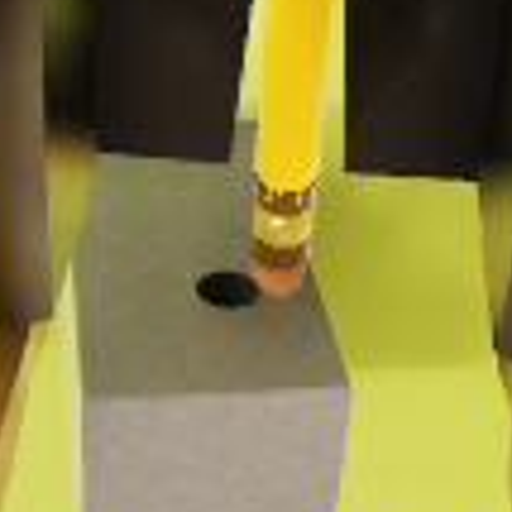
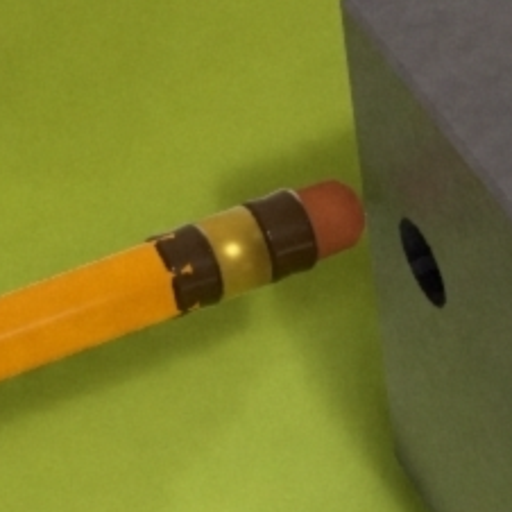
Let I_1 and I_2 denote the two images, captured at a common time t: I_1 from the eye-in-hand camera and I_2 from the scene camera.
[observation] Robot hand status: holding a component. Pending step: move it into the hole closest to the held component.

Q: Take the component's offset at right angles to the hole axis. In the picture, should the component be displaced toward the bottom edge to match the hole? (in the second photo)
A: Yes

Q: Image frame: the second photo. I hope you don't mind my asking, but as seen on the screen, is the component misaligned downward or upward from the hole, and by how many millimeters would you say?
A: Upward, 7 mm

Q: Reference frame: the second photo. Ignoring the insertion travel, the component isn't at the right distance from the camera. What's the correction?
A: Bring it closer to the camera.

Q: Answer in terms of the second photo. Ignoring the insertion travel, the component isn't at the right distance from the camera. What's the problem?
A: It's too far from the camera.

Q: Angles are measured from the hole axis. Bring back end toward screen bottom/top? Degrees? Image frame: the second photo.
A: Toward screen bottom, 2.8°

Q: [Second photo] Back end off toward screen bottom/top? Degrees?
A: Toward screen top, 2.8°

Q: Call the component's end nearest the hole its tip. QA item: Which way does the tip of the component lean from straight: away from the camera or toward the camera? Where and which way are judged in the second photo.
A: The tip leans 6.9° away from the camera.
